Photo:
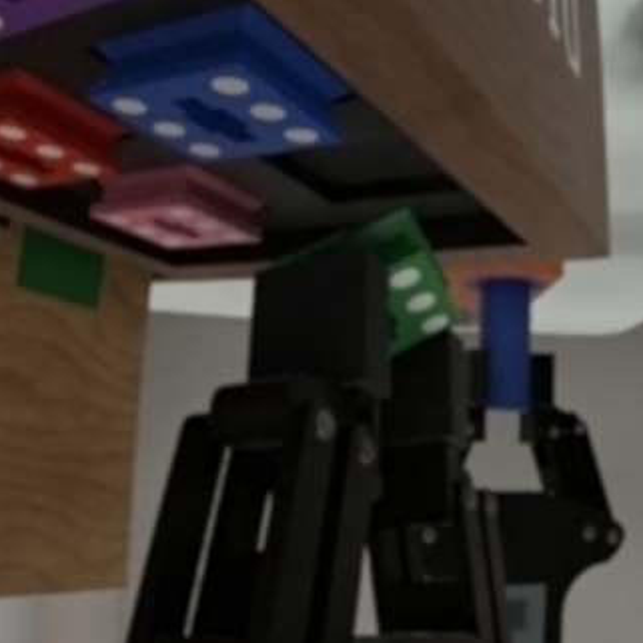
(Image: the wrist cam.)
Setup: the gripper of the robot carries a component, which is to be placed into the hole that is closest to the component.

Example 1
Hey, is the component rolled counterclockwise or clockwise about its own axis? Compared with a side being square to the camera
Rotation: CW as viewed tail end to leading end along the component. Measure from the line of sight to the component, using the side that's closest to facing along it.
Counterclockwise
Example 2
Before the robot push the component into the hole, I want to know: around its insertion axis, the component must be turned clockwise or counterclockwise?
Counterclockwise
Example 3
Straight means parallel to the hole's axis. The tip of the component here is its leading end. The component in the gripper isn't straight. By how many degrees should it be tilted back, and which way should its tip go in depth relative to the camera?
24°, tip toward the camera
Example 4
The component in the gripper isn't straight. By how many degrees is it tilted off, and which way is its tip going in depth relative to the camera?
24°, tip away from the camera
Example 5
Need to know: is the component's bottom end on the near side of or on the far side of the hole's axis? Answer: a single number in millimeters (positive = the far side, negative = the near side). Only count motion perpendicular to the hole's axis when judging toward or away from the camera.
-4.3
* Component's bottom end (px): [354, 270]
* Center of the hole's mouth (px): [363, 173]
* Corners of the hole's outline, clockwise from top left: [252, 155], [402, 135], [465, 191], [332, 204]
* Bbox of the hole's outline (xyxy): [252, 135, 465, 204]
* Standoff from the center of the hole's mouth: 18.5 mm
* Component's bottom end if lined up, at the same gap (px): [356, 275]
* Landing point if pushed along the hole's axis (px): [361, 165]
